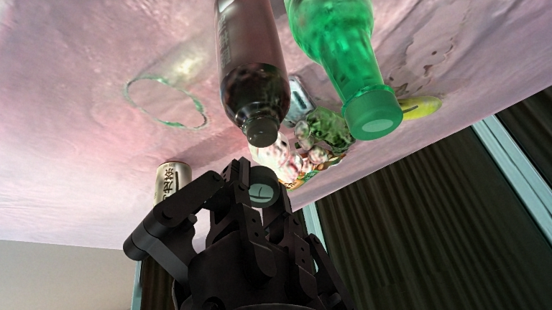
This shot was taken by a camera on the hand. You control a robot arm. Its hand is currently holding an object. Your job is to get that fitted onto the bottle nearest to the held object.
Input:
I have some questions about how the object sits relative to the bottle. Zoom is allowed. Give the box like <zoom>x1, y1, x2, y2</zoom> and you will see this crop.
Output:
<zoom>220, 120, 320, 220</zoom>
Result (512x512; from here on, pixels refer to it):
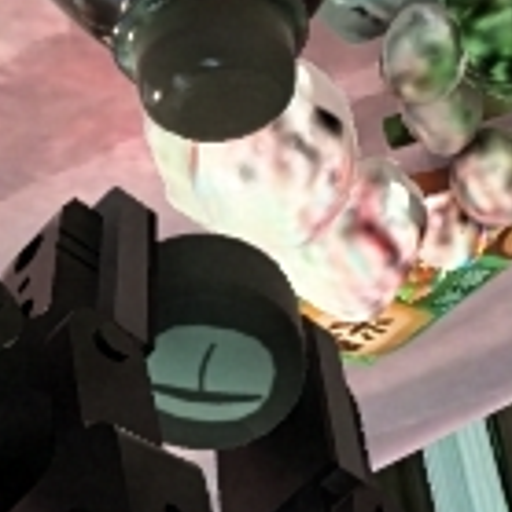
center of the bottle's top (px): (222,110)
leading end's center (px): (201,311)
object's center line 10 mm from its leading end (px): (203,352)
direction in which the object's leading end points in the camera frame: [-0.08, -0.50, 0.86]
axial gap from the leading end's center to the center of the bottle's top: 35.2 mm
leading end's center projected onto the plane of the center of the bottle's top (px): (175,121)
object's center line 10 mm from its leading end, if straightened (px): (210,372)

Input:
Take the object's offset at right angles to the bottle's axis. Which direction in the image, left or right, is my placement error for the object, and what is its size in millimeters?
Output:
Left, 7.8 mm

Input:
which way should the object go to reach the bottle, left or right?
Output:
right

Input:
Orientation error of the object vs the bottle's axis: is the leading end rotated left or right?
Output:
right

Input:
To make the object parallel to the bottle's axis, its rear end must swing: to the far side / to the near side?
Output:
far side
